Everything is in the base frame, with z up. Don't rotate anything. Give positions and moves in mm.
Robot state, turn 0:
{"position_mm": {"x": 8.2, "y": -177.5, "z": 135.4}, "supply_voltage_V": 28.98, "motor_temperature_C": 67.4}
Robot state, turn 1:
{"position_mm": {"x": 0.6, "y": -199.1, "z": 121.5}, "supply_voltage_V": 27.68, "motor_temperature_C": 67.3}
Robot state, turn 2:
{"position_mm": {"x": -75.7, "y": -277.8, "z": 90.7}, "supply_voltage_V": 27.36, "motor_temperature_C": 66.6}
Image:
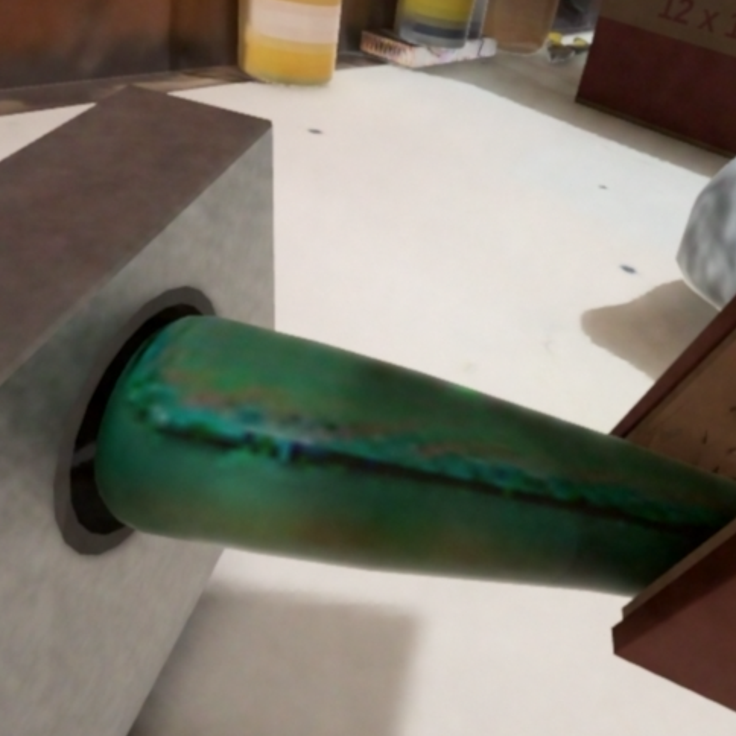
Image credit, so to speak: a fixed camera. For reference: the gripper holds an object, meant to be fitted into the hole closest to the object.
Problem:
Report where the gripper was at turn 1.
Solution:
{"x": 0.6, "y": -199.1, "z": 121.5}
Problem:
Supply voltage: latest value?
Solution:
27.36 V
